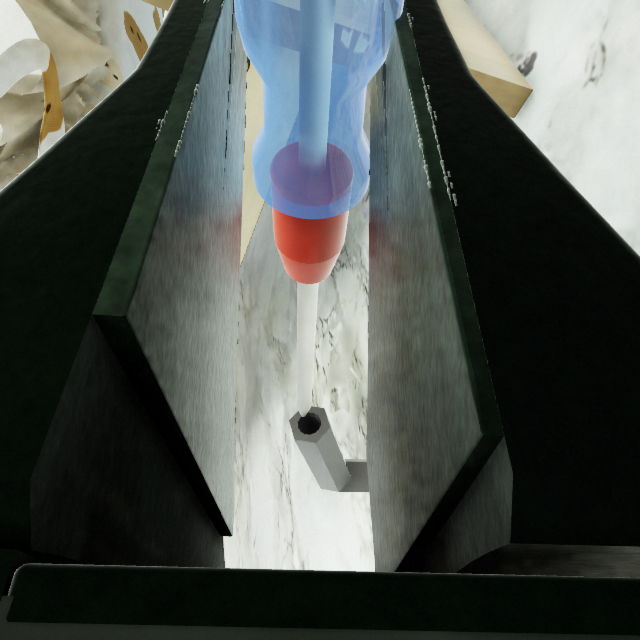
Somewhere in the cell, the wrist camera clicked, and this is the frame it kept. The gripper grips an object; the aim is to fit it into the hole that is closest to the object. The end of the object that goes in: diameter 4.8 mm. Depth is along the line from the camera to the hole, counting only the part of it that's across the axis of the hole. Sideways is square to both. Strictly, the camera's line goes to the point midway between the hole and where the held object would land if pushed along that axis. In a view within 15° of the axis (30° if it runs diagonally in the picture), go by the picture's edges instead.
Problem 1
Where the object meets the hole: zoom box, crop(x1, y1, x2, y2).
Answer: crop(250, 370, 350, 470)
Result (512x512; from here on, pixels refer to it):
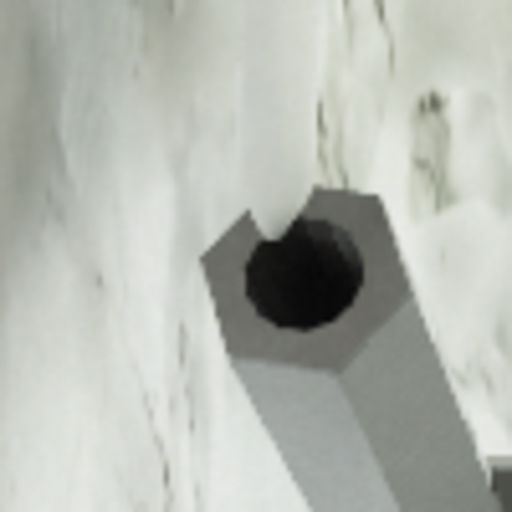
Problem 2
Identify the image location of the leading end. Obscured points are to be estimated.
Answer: (273, 230)
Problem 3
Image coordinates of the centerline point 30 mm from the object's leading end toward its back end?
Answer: (280, 25)
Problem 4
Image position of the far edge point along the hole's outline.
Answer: (280, 224)
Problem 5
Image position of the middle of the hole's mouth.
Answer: (304, 273)
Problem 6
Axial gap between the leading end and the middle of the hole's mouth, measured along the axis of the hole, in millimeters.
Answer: 7 mm
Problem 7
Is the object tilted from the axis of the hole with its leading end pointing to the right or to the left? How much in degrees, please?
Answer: left, 10°
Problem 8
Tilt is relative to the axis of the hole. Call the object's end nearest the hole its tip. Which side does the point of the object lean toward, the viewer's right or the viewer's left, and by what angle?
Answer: The viewer's left, 10°
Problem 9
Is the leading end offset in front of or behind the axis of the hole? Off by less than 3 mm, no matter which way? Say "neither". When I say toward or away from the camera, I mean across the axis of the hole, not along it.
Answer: neither
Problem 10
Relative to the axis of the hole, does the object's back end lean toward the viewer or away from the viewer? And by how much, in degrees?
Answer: toward, 8°
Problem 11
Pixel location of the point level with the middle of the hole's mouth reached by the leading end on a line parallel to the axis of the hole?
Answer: (295, 278)
